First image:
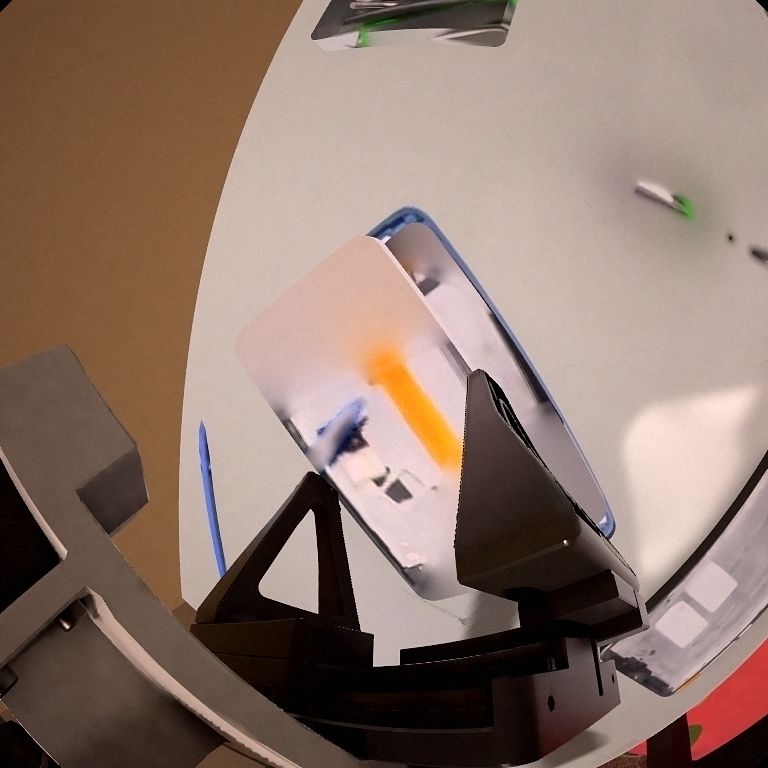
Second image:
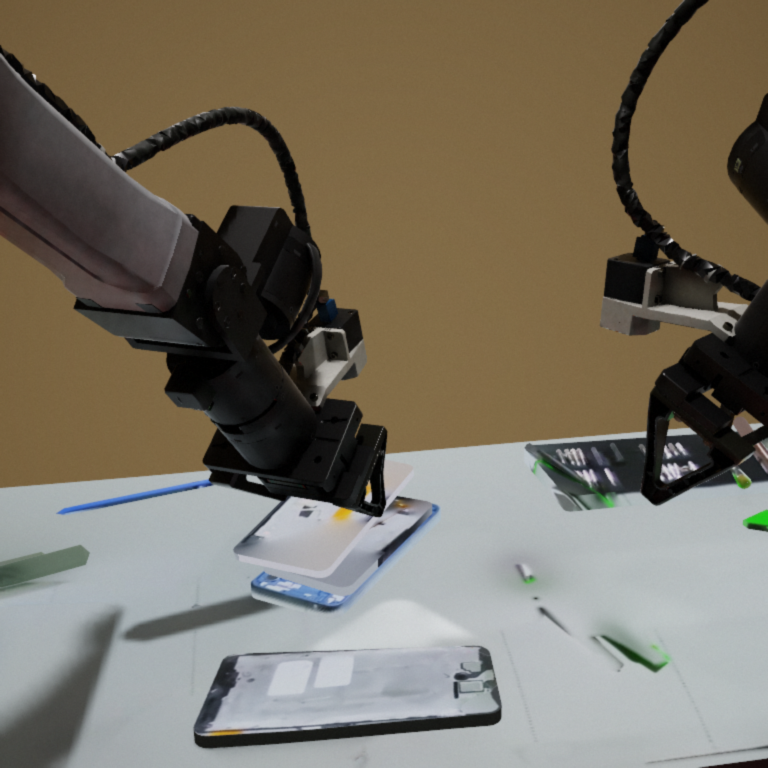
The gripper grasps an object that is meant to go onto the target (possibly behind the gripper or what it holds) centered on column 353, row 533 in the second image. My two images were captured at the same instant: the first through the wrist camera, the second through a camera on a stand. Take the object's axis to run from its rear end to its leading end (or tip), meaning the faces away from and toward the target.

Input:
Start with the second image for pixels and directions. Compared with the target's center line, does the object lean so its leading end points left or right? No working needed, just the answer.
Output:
right
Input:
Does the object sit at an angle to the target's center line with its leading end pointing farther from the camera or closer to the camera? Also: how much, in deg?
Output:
6 degrees farther
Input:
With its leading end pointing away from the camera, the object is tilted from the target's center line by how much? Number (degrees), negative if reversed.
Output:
6
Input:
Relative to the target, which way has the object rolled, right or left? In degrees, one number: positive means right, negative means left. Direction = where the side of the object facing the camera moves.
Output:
1
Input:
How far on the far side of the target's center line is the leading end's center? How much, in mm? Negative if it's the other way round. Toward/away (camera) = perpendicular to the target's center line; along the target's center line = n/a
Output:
8.3
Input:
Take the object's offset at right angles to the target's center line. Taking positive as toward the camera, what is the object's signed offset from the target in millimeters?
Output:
-8.3 mm
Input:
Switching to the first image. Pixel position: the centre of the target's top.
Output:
[450, 409]
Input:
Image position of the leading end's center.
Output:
[404, 442]
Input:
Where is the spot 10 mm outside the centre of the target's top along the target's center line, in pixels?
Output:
[443, 415]
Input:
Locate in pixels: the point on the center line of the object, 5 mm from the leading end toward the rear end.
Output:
[399, 448]
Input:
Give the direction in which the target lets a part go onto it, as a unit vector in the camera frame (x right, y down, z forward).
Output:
[0.41, -0.15, 0.90]
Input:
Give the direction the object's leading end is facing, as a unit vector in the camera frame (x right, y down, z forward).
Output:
[0.36, -0.29, 0.89]
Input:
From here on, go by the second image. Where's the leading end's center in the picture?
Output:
[330, 511]
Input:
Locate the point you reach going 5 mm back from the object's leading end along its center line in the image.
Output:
[329, 506]
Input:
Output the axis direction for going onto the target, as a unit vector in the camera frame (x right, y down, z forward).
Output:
[0.03, 0.95, 0.32]
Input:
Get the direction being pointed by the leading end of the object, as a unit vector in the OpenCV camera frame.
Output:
[0.13, 0.90, 0.42]
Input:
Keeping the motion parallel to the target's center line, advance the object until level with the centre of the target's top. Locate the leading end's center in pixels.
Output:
[331, 529]
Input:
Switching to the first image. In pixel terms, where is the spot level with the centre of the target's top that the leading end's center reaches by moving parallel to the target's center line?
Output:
[416, 432]
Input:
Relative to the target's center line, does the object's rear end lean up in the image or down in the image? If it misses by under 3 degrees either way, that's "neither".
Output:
down
